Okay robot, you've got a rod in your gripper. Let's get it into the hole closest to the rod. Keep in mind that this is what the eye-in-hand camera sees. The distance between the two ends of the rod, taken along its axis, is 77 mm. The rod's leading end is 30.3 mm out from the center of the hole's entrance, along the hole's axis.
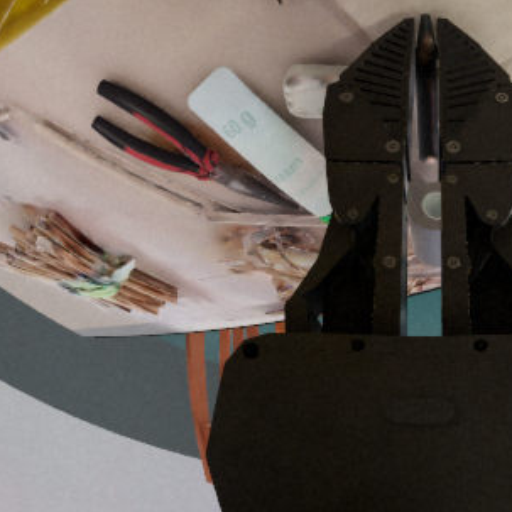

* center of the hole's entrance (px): x=437, y=205
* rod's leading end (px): x=428, y=158
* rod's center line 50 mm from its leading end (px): x=426, y=70
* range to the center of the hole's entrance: 25.3 cm
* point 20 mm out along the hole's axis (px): x=436, y=183
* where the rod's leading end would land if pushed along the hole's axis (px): x=430, y=192
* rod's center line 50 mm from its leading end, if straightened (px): x=423, y=83
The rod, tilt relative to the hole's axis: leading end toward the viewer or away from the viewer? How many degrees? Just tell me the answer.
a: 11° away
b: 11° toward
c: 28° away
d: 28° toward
b
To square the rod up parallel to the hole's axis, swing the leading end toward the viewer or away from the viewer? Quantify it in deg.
away, 11°
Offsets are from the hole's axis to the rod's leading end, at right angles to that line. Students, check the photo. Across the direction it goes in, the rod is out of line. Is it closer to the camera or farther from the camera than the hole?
Farther
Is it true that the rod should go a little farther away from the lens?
No
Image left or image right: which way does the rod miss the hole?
Image left
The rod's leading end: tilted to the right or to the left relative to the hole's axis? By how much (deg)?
left, 2°
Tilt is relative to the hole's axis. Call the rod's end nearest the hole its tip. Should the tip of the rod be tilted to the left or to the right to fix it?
The tip should be tilted to the right.
